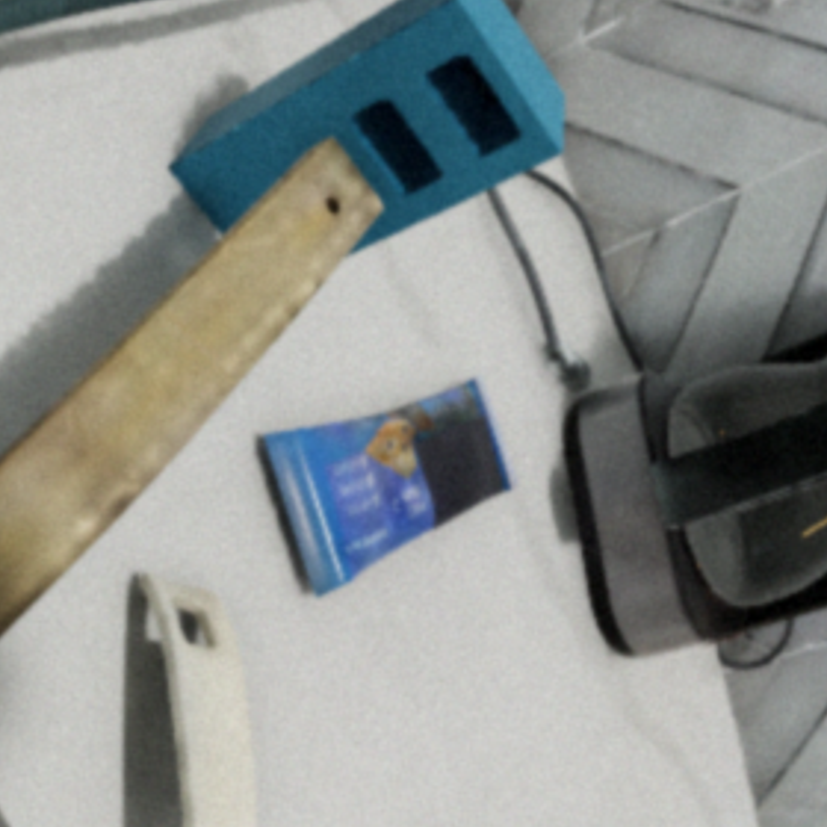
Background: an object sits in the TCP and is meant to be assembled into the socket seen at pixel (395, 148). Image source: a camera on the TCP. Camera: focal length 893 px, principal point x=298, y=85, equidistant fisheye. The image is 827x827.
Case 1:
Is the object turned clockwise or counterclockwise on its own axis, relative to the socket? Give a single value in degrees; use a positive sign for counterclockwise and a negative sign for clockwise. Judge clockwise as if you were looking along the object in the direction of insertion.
5

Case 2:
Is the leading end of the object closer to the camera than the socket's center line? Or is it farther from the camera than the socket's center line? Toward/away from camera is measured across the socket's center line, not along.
Farther

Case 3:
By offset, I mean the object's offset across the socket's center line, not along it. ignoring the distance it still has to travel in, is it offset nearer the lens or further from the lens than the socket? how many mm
further from the lens, 5.1 mm

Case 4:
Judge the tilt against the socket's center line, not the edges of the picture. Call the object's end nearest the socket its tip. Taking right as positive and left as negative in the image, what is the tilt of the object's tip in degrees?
11°

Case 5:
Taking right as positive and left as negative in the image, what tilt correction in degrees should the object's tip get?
-11°

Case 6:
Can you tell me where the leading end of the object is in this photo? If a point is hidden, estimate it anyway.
x=348, y=176

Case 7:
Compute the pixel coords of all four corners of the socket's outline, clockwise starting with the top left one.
x=344, y=119, x=387, y=95, x=445, y=176, x=402, y=197

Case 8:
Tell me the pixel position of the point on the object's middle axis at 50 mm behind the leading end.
x=255, y=275

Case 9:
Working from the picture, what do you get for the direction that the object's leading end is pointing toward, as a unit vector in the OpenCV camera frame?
[0.46, -0.36, 0.81]

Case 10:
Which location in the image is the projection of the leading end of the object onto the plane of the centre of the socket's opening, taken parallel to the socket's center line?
x=360, y=150

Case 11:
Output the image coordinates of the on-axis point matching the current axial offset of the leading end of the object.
x=384, y=175
